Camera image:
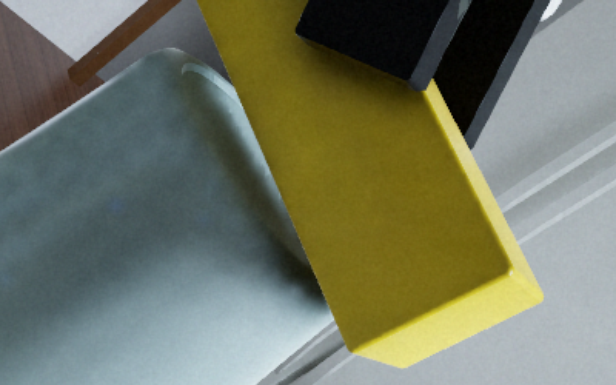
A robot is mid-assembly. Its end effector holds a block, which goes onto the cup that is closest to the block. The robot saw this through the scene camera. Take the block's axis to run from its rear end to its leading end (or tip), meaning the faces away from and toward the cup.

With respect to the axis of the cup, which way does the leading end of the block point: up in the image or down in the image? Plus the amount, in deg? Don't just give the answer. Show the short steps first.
Leading end at x=282, y=151
20 mm back along its center line: x=384, y=90
If it were straight, that would be at x=378, y=80
The difference has a component of 12.3 px down in the image
At about 6.04 px/mm, that's 12.3 / 6.04 = 2.0 mm
Its rear end leans asin(2.0 / 20) = 6° that way, so its leading end points up in the image
=> up, 6°
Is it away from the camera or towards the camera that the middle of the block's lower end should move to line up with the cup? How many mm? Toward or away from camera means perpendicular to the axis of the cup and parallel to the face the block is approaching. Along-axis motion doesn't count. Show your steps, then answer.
Leading end at x=282, y=151, cup at x=262, y=173
Gap along the axis ≈ 6.8 mm
Pushed straight on, it lands at x=251, y=174
Its miss has a component of 9.3 px towards the camera
Scale that way ≈ 1.34 px/mm
Offset = 9.3 / 1.34 = 6.9 mm
=> away, 6.9 mm
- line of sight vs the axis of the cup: 77°
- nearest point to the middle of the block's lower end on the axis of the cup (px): x=292, y=151
